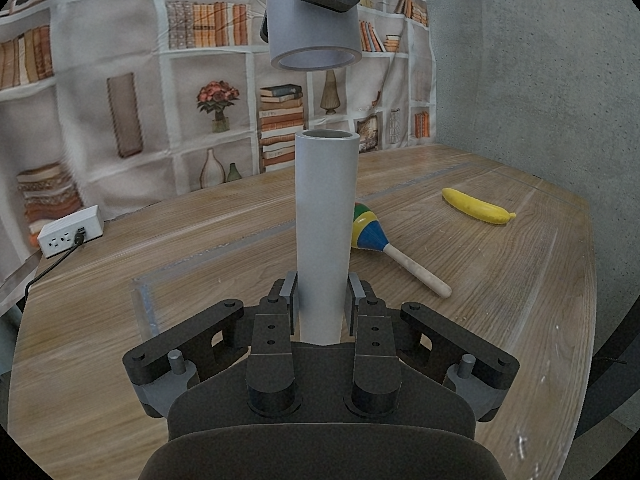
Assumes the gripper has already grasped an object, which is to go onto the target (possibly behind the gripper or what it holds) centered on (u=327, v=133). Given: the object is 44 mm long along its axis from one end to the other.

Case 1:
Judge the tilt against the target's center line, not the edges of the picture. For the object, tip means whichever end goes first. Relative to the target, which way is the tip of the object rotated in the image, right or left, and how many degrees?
Right, 5 degrees

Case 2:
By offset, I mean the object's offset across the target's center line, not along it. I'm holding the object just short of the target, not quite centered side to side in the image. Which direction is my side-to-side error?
Leftward.

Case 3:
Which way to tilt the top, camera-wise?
Toward the camera.

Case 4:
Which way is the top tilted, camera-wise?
Away from the camera.

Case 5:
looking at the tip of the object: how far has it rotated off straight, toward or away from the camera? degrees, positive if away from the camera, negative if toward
-10°
